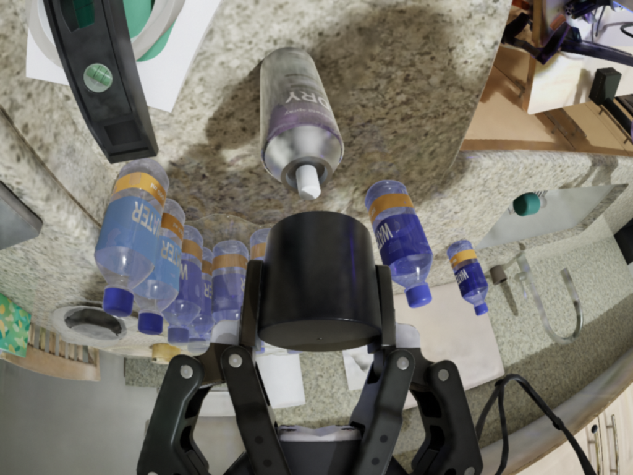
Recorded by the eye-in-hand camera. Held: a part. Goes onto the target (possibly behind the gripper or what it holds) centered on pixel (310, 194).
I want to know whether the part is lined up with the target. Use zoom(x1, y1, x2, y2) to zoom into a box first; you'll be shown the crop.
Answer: zoom(220, 160, 390, 330)
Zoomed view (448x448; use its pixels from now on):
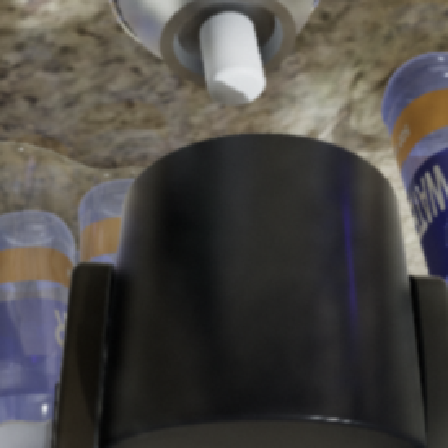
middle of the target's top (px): [237, 90]
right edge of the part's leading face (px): [399, 214]
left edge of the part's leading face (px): [126, 231]
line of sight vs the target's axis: 50 degrees
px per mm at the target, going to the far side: 3.1
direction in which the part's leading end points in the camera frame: [0.00, -0.81, 0.58]
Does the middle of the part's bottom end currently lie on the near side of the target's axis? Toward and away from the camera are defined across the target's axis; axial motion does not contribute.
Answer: no
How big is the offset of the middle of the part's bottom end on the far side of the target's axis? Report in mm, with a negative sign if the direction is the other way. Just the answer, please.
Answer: 2.5
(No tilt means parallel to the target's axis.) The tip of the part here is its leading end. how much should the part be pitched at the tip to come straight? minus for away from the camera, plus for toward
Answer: +5°
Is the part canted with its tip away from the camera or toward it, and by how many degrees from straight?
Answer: Tip away from the camera, 5°
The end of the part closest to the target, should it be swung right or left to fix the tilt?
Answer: It should be swung left.
